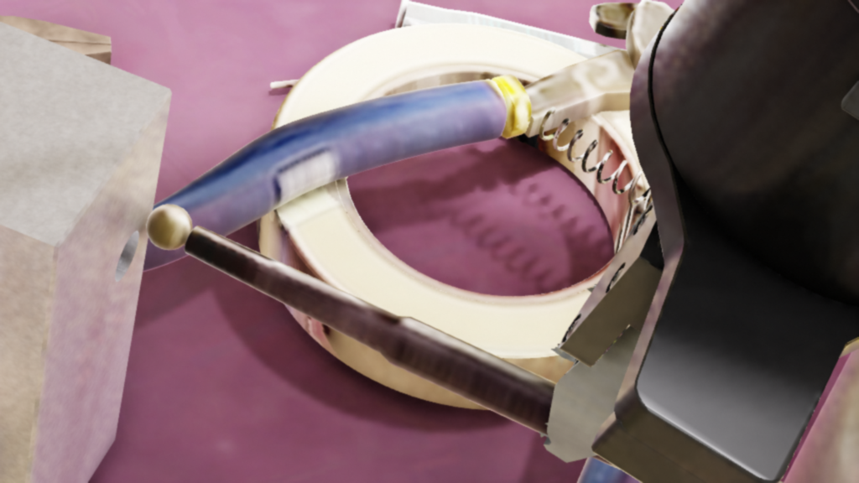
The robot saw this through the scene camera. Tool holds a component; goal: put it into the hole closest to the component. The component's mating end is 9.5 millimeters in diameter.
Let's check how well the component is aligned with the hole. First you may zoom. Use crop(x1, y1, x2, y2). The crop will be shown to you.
crop(70, 100, 340, 370)
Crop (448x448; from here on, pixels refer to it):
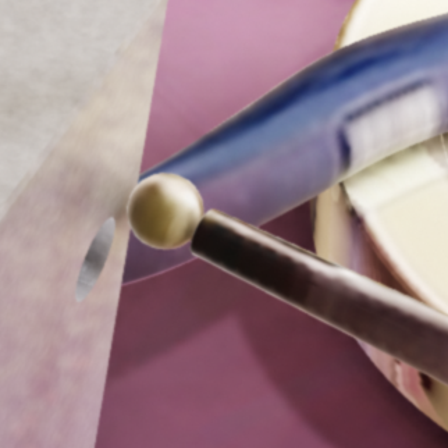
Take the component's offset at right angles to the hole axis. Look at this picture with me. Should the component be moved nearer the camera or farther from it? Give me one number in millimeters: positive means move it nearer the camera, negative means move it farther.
+4 mm
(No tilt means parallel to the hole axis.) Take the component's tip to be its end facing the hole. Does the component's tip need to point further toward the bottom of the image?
Yes
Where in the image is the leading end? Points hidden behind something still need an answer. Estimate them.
[131, 195]
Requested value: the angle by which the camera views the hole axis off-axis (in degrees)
77
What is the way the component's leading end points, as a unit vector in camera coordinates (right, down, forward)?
[-0.90, -0.42, 0.13]
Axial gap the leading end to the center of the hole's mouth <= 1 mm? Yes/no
Yes
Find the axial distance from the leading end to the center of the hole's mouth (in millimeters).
0
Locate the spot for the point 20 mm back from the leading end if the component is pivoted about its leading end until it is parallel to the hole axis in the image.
[278, 254]
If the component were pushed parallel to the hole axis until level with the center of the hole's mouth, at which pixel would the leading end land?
[130, 194]
